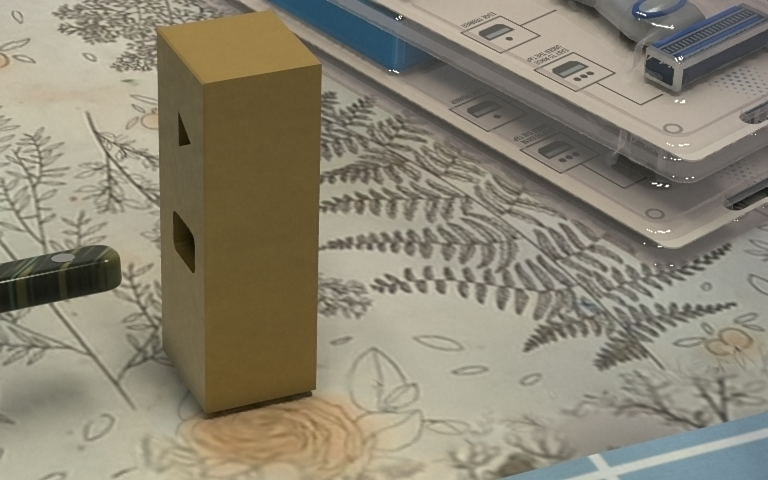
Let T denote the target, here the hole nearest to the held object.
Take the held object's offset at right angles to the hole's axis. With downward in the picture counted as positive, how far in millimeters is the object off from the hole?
+2.3 mm
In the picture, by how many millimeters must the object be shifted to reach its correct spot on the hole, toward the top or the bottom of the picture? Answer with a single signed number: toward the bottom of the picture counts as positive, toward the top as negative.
-2.3 mm
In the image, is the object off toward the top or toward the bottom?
Bottom
